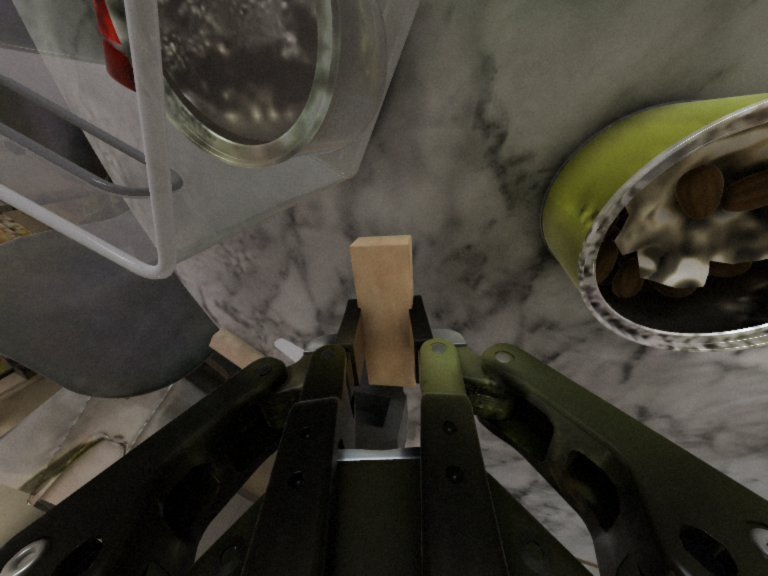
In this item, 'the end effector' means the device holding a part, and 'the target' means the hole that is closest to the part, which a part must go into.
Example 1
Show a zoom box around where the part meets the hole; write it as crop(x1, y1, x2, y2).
crop(220, 170, 530, 480)
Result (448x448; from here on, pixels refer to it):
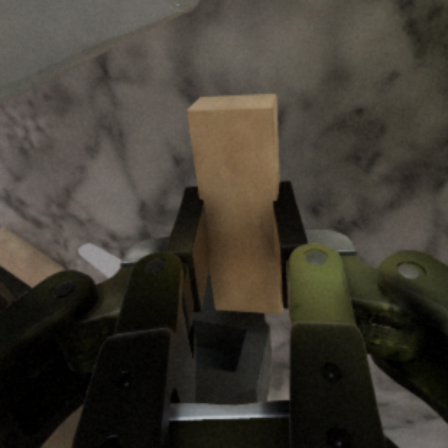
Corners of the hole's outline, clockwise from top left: [184, 317], [247, 329], [235, 372], [166, 357]
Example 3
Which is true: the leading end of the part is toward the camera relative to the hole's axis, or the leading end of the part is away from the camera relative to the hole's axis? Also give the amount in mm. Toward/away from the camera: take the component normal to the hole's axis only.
Away, 3.2 mm
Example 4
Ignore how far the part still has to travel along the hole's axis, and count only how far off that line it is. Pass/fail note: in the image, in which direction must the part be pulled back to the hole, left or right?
Left
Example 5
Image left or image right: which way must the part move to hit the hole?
Image left
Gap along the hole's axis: 17.5 mm
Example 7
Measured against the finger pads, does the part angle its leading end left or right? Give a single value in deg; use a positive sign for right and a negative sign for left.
0
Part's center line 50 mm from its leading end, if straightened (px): [239, 188]
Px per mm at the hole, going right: 2.6
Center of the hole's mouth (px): [207, 343]
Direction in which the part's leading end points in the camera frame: [0.08, 0.91, 0.41]
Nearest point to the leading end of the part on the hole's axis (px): [201, 314]
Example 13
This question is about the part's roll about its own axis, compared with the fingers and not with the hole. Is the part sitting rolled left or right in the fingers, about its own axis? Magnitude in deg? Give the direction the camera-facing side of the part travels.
Left, 8 degrees
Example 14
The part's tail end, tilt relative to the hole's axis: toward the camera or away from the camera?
Away
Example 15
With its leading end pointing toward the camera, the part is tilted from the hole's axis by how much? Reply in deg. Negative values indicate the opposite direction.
6
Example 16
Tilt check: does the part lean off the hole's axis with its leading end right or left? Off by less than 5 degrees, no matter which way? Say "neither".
neither
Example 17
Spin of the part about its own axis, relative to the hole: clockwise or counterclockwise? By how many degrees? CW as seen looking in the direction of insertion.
Counterclockwise, 7 degrees
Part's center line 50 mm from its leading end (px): [240, 179]
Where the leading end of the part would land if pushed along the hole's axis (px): [253, 327]
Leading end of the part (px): [250, 297]
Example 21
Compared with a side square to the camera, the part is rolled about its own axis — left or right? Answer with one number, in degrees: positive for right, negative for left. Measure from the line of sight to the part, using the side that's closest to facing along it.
-11
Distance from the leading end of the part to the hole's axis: 19.2 mm
